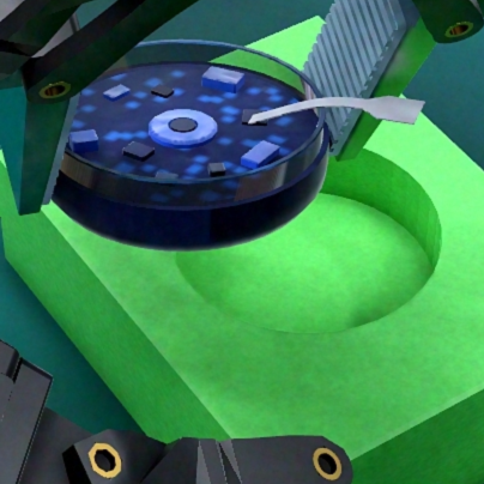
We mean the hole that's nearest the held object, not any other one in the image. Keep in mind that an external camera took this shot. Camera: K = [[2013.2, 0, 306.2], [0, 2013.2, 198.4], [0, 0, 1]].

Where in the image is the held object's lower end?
(182, 183)
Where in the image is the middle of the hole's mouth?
(305, 230)
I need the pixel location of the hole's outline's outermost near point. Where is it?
(307, 333)
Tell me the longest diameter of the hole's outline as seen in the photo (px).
273 px
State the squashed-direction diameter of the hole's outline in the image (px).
194 px
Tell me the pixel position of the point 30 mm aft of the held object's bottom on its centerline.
(183, 68)
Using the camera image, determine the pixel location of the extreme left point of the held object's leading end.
(51, 181)
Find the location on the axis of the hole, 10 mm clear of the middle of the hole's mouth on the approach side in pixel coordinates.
(306, 201)
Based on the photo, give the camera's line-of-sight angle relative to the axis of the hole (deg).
44°
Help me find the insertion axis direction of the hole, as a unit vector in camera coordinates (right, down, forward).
[-0.03, 0.71, 0.70]
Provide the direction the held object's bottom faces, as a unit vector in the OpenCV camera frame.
[-0.03, 0.84, 0.54]
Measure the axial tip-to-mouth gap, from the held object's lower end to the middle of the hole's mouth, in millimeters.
32 mm
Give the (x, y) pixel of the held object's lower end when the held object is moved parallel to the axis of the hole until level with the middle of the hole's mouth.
(185, 280)
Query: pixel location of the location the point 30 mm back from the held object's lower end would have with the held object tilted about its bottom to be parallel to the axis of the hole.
(180, 85)
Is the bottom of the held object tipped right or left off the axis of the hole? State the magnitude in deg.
Left, 1°
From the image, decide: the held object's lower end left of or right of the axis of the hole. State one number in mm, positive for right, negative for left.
-29
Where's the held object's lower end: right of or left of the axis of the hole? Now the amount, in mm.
Left, 29 mm
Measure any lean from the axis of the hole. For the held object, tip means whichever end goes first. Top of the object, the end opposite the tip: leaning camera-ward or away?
Away
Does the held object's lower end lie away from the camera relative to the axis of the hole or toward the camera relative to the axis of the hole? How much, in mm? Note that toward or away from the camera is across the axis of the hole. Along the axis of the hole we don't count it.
Toward, 17 mm
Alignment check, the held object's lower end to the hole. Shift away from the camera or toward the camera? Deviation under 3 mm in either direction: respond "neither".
Away
